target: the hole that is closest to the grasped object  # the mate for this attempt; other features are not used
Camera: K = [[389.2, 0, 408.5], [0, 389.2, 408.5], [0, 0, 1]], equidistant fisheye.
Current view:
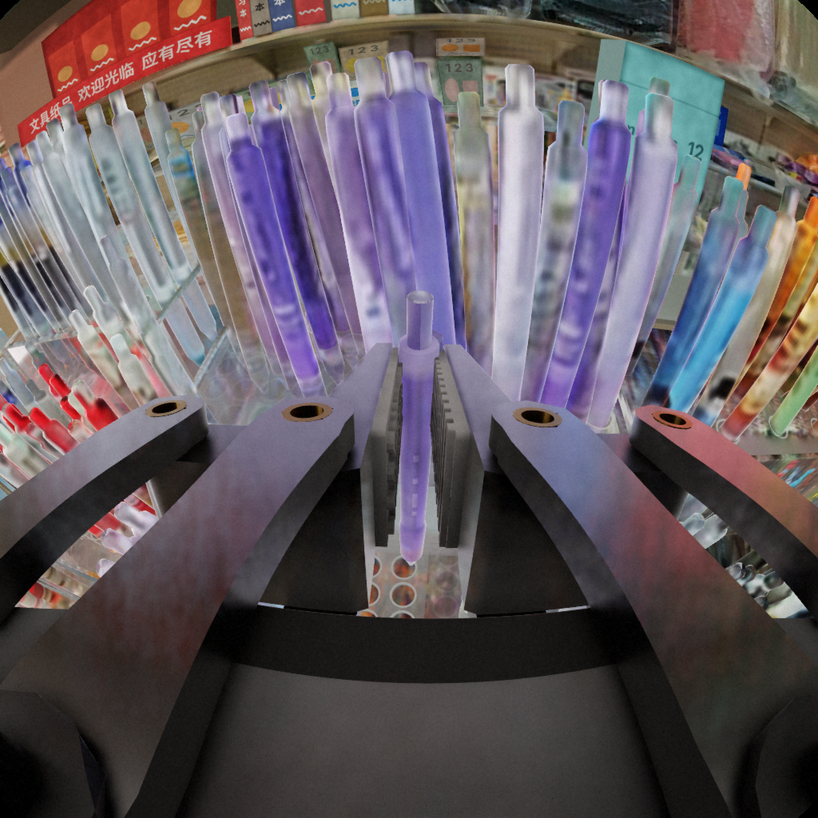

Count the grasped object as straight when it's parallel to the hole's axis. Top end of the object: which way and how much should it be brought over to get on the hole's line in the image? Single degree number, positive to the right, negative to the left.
-4.6°
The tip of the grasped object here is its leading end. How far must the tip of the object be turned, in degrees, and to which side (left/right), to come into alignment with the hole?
4.6 degrees, right
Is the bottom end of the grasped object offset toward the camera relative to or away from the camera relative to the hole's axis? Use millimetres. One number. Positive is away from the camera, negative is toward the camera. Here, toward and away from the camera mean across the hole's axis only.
-0.7
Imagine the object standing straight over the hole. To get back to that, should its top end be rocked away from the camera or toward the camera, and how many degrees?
Toward the camera, 6.2 degrees.
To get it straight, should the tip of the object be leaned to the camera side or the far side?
Lean it 6.2° to the far side.
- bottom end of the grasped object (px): (411, 564)
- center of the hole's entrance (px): (404, 567)
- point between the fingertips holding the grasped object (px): (417, 388)
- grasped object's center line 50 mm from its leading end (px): (412, 517)
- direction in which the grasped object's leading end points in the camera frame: [-0.01, 0.71, 0.70]
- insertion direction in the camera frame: [0.05, 0.62, 0.78]
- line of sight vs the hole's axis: 15.7°
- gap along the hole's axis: 4.4 mm
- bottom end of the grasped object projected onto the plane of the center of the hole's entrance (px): (411, 567)
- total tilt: 7.7°
